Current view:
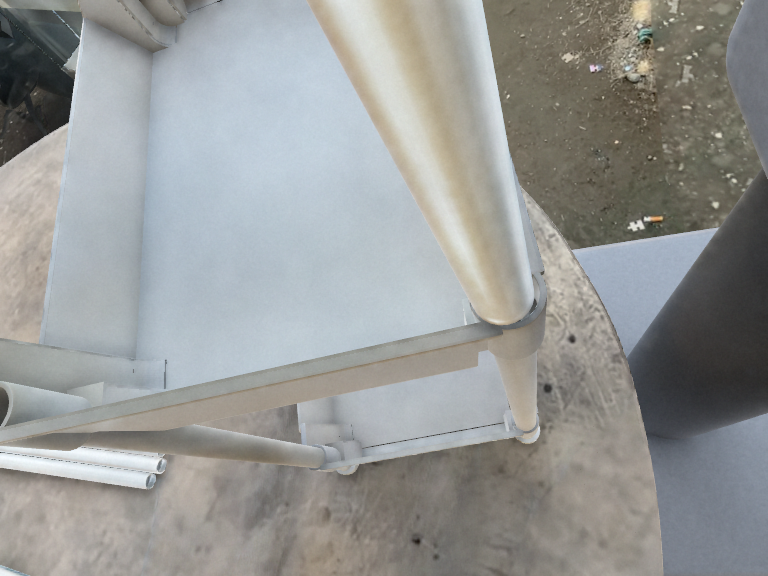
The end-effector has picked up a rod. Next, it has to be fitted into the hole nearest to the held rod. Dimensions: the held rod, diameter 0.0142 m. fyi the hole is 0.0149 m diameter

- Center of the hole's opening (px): [506, 292]
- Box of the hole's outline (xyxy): [474, 263, 539, 322]
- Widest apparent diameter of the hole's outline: 65 px
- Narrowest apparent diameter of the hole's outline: 59 px
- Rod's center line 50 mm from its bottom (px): [461, 182]
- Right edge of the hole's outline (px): [539, 288]
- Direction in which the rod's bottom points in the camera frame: [0.32, 0.34, 0.88]
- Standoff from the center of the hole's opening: 3.2 mm
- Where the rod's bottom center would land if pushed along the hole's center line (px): [503, 300]
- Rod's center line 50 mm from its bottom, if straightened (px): [482, 176]

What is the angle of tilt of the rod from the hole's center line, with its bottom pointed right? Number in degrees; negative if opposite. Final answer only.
3

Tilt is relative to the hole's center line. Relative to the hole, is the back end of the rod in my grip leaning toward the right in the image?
No

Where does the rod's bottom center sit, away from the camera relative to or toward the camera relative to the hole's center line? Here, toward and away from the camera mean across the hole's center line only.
Toward

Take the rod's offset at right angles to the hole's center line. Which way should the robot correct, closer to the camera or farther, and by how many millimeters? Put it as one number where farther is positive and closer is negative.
+1.8 mm

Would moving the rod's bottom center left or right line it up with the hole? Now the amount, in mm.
Right, 1.1 mm

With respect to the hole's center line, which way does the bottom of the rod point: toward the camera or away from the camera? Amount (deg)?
0°
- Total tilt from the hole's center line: 3°
